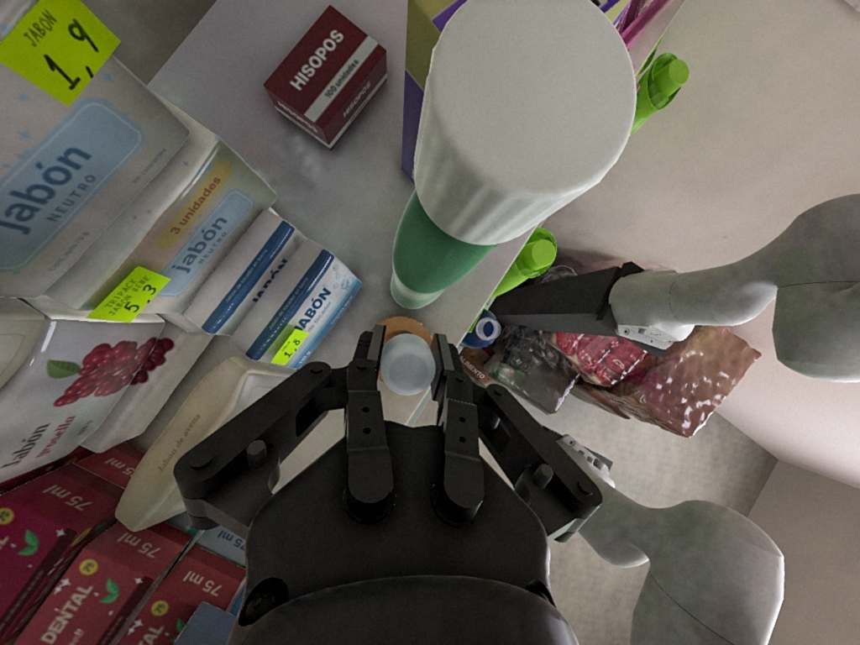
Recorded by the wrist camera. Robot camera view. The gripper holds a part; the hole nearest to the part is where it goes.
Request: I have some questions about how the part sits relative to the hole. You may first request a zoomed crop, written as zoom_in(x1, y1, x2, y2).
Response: zoom_in(350, 290, 450, 390)
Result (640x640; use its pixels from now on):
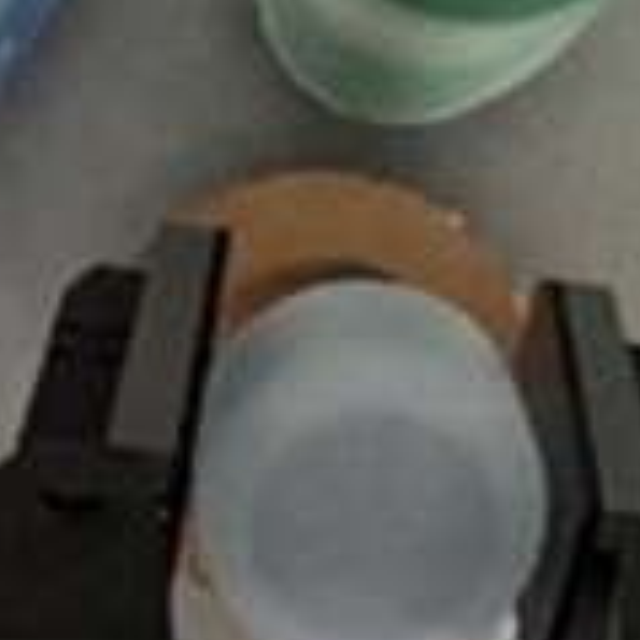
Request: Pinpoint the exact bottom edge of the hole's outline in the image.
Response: (320, 530)
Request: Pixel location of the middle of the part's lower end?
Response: (359, 434)
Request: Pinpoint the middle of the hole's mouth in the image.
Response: (319, 393)
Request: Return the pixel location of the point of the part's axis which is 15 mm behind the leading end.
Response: (367, 493)
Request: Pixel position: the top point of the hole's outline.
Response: (319, 256)
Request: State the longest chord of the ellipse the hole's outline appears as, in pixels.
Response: 277 px
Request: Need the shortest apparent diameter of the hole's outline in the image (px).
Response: 268 px
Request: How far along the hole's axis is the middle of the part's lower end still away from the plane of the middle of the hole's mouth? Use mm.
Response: Hard to tell when looking along the axis: probably 33 to 55 mm. A look from the side would settle it.
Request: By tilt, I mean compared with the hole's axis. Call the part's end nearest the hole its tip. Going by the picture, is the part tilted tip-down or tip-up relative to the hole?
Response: tip-up
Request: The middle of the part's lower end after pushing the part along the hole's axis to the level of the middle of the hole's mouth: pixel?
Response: (336, 389)
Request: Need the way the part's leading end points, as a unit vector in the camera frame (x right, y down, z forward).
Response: [-0.13, -0.22, 0.97]
